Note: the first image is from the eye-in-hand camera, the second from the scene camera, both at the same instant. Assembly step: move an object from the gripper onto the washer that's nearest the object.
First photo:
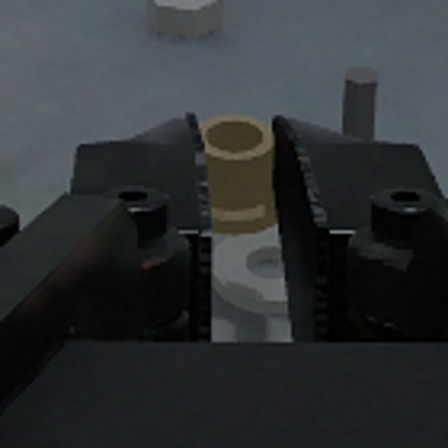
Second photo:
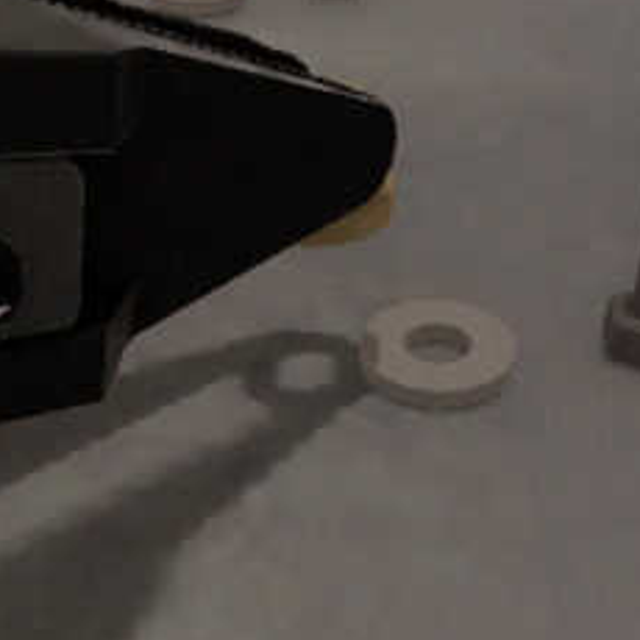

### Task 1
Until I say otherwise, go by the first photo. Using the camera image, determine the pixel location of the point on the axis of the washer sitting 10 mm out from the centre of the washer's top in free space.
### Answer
(275, 195)
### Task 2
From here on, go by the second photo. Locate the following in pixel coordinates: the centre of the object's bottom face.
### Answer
(317, 205)
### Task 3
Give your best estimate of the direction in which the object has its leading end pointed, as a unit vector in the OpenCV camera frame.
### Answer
[0.00, 0.68, 0.74]
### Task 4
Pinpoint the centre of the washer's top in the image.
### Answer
(437, 343)
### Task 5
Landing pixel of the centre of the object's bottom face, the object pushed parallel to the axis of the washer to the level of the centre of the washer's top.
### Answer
(322, 356)
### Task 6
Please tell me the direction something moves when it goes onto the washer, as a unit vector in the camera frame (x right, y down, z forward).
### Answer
[-0.02, 0.67, 0.74]
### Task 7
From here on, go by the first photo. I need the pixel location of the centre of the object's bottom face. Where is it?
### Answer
(232, 201)
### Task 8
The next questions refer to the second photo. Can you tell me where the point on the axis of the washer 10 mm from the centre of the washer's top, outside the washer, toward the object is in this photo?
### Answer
(443, 253)
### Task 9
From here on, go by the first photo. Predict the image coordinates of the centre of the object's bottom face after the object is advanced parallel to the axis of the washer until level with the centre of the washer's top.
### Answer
(229, 312)
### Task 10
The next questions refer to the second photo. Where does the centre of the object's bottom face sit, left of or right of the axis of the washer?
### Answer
left
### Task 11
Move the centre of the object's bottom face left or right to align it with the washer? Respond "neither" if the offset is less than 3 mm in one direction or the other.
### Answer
right
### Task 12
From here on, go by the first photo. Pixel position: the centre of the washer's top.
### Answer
(272, 262)
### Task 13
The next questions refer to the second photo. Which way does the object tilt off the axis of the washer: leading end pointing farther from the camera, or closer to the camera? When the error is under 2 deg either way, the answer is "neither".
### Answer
neither
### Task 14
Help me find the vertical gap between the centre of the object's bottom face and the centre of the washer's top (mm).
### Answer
16
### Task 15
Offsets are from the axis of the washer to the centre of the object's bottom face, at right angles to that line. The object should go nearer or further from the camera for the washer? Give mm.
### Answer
Further, 3 mm.
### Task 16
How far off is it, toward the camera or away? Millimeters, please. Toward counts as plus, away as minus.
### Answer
+3 mm
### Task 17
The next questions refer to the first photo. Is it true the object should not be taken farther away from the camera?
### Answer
No
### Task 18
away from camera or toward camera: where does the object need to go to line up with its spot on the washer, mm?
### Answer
away from camera, 11 mm
